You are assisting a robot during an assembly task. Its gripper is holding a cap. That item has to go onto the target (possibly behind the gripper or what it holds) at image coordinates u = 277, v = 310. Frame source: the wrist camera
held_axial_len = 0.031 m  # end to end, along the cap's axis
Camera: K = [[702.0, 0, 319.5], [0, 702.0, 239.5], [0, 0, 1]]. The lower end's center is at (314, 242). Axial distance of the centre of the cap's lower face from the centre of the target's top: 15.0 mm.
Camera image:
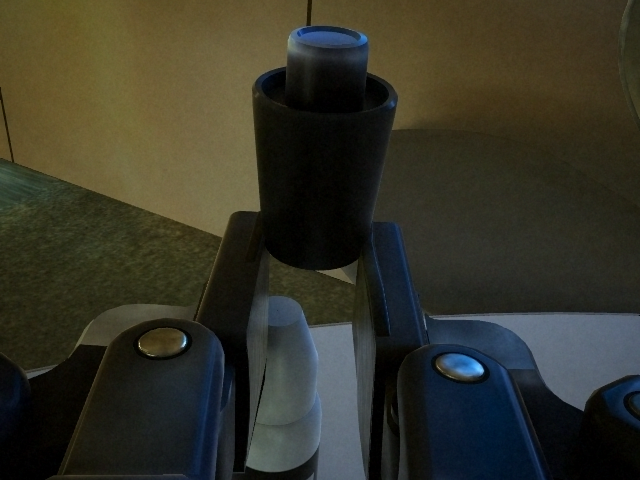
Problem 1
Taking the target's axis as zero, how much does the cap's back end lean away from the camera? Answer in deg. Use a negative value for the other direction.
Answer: 0
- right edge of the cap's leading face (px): (366, 244)

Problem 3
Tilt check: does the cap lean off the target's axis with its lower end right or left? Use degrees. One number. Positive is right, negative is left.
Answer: 0

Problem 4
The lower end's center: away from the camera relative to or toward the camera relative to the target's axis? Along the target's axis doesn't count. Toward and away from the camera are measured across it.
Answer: toward

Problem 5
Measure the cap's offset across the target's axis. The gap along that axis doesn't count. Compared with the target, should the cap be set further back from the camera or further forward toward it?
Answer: Further back
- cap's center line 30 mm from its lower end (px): (328, 39)
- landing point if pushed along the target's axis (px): (309, 321)
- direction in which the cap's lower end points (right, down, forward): [-0.06, 0.84, 0.53]
